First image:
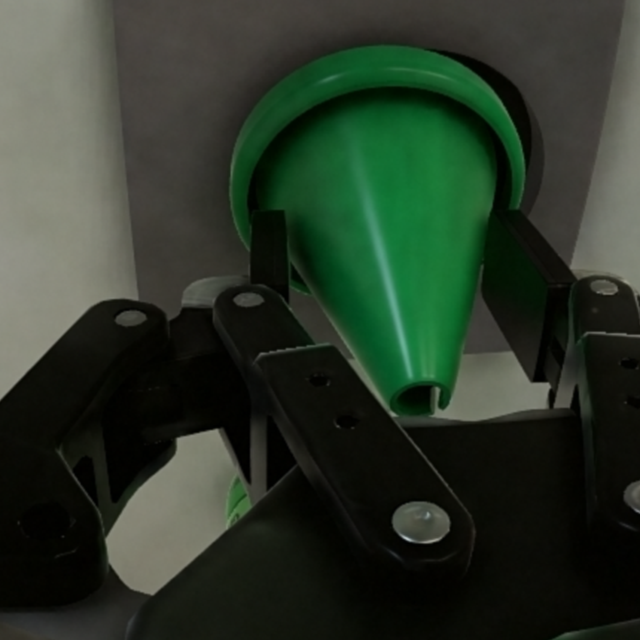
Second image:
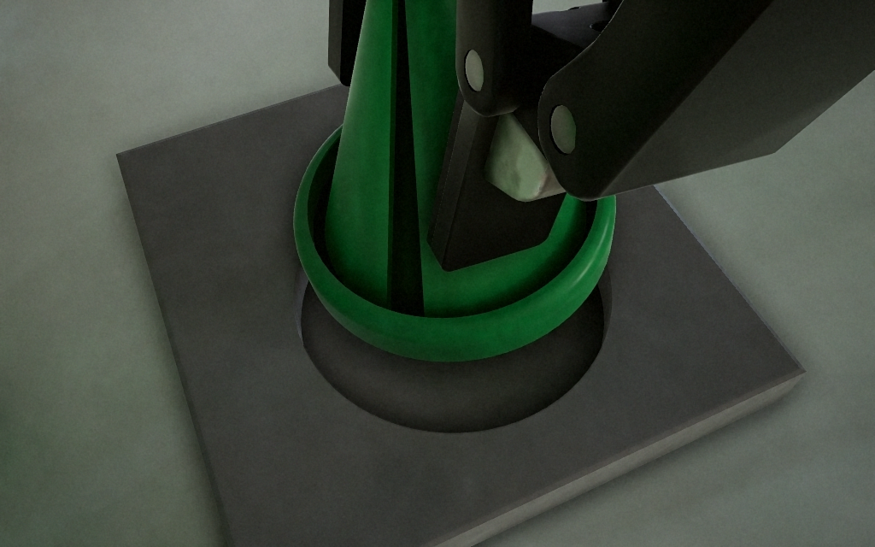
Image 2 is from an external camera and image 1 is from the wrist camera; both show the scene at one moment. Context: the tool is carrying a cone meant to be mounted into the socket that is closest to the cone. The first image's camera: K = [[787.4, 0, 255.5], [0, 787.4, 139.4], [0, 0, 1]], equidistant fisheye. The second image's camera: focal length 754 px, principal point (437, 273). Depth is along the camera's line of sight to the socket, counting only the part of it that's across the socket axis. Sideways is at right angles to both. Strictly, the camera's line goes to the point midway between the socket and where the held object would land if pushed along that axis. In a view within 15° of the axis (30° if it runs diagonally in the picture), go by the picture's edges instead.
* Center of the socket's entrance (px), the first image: (412, 180)
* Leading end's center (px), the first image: (375, 174)
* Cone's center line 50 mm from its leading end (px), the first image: (406, 326)
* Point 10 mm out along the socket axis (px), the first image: (419, 201)
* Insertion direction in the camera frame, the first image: [-0.01, -0.46, 0.89]
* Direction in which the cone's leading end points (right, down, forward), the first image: [0.00, -0.55, 0.84]
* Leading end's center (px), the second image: (454, 221)
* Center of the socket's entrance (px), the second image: (452, 282)
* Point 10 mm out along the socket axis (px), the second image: (452, 257)
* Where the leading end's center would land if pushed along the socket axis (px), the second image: (454, 239)
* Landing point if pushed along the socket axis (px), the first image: (372, 161)

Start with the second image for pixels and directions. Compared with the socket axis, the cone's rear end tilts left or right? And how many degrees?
Left, 6°

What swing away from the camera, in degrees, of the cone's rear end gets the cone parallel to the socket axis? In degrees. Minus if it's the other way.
2

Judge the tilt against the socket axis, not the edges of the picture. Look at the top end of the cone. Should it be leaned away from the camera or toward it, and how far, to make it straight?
Away from the camera, 2 degrees

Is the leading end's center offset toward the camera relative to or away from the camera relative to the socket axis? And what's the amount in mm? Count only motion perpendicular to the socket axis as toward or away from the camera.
Away, 12.1 mm

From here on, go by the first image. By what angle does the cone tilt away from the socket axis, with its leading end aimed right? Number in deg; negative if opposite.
3

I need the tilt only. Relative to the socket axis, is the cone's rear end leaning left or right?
Left
